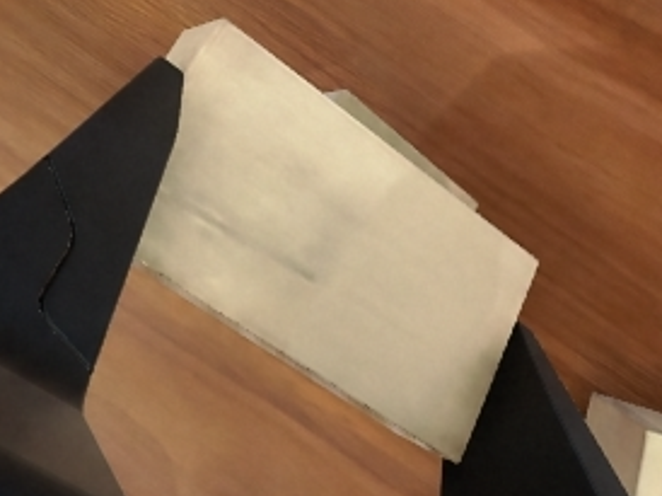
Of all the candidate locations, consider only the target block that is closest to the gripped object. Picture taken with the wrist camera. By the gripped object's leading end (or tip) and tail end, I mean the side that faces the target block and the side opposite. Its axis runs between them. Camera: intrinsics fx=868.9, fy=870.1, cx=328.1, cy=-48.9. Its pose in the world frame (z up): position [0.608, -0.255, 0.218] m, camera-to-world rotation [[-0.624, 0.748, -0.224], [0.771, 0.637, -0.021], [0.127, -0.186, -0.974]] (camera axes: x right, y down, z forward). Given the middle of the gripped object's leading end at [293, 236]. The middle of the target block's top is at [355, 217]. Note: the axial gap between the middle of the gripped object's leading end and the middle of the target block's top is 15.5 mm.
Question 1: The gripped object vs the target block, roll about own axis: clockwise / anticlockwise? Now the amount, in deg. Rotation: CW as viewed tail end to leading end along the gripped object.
6 deg anticlockwise

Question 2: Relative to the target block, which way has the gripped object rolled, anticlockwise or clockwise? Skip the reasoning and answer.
Anticlockwise

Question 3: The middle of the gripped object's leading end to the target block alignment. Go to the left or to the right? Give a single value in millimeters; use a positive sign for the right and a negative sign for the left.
11

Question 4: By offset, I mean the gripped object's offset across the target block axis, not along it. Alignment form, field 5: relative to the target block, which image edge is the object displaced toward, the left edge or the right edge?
Left edge

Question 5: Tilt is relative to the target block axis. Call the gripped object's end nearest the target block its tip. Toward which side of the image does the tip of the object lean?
Left

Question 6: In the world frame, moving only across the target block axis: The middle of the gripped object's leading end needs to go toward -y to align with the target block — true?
No

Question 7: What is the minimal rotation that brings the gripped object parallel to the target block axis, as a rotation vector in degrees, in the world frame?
[17, 15, 0]

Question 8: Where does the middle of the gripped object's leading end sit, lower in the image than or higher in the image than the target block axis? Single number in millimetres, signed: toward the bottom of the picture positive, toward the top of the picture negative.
1

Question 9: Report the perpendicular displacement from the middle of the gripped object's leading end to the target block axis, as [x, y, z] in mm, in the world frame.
[-7.7, 8.4, 0.0]

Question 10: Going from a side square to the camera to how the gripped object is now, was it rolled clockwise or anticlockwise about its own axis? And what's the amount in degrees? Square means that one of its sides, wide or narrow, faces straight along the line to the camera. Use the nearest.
19 deg clockwise

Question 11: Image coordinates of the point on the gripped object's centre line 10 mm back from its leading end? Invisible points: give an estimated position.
[328, 244]

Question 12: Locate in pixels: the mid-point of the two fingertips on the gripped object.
[323, 218]

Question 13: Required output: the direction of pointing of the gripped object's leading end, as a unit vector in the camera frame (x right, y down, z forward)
[-0.49, 0.18, 0.85]

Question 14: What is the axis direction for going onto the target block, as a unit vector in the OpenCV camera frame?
[-0.13, 0.19, 0.97]

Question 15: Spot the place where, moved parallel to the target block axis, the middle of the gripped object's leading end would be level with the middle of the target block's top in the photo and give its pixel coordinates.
[285, 223]
